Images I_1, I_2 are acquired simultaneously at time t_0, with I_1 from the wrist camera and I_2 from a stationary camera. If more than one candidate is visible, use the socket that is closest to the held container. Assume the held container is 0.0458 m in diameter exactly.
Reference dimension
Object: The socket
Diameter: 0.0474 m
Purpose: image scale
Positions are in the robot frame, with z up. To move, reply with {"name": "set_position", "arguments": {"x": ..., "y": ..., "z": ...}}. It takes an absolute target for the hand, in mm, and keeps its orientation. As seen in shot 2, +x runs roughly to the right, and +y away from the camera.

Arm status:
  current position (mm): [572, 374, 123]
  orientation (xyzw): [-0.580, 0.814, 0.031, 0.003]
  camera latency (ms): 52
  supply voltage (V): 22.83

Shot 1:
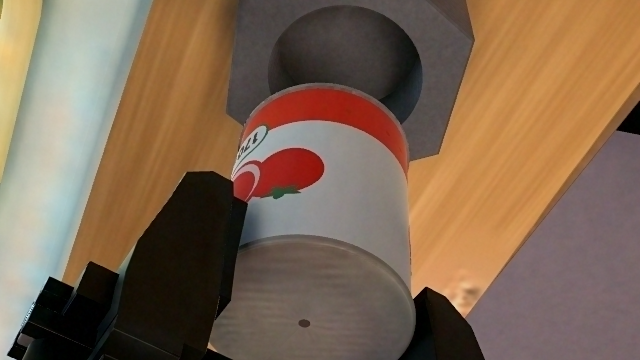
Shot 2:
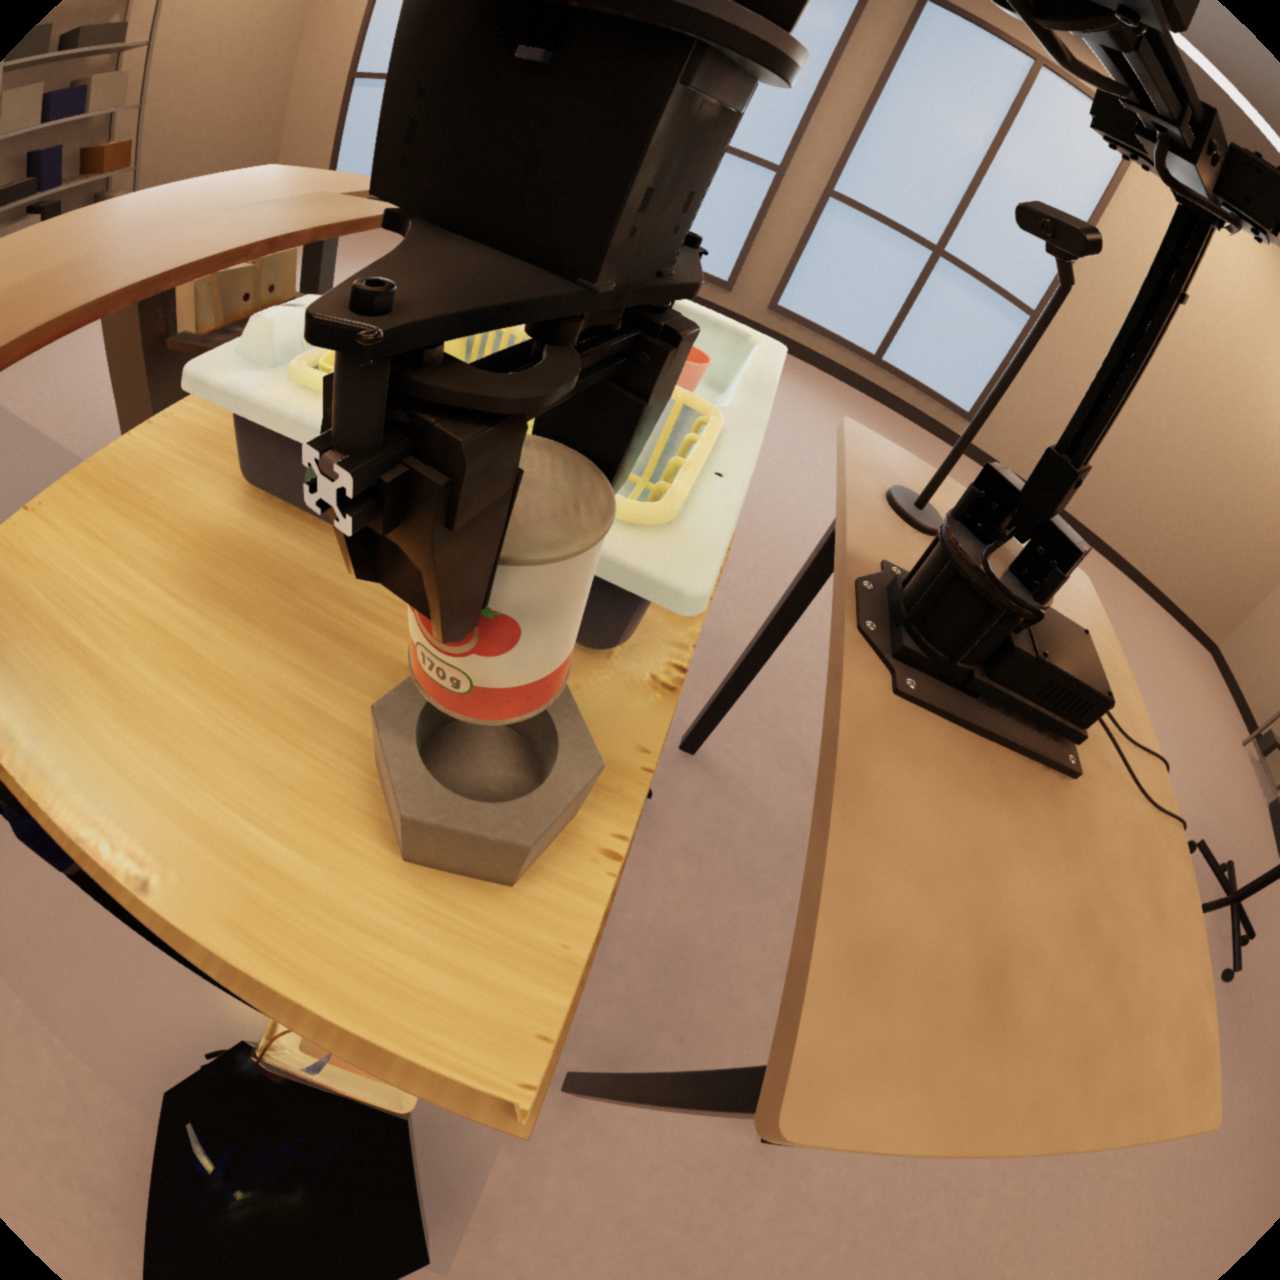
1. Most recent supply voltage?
22.83 V
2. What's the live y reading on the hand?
374
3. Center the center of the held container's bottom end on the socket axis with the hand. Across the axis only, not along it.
{"name": "set_position", "arguments": {"x": 577, "y": 372, "z": 123}}
